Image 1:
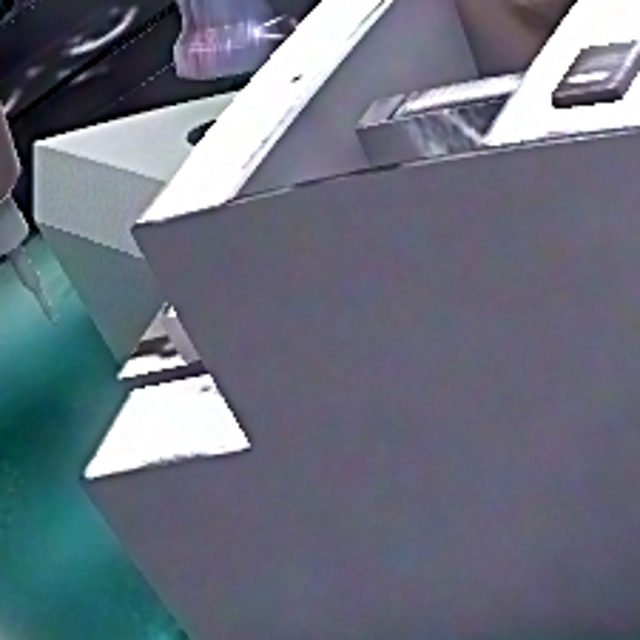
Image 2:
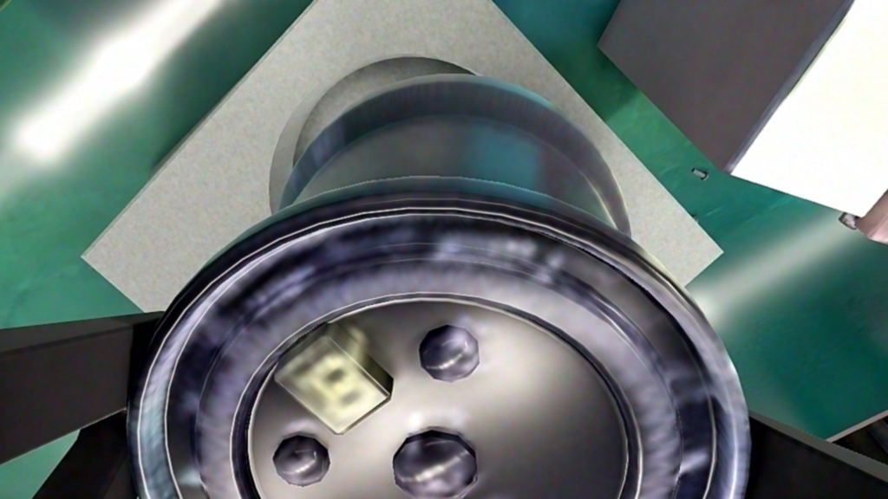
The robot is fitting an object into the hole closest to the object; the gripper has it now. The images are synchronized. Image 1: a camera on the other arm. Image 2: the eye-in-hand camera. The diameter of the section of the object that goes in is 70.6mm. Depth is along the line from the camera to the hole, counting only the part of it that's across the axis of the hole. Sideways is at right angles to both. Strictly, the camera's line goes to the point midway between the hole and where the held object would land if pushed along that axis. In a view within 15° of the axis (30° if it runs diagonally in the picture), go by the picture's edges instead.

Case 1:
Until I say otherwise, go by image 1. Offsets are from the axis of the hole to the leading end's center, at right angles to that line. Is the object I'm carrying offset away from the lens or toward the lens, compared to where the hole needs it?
It's offset toward the lens.
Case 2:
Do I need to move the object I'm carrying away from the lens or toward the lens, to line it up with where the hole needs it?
I need to move it away from the lens.
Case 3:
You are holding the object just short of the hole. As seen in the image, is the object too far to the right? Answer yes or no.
No
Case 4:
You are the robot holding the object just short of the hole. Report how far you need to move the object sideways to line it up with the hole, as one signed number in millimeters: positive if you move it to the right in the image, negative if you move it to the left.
+5.0 mm
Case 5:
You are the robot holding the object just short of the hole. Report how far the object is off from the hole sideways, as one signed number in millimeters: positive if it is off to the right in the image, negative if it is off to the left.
-5.0 mm
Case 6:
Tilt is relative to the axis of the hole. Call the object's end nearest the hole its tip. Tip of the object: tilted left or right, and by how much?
Right by 9°
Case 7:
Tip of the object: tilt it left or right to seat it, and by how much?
Left by 9°
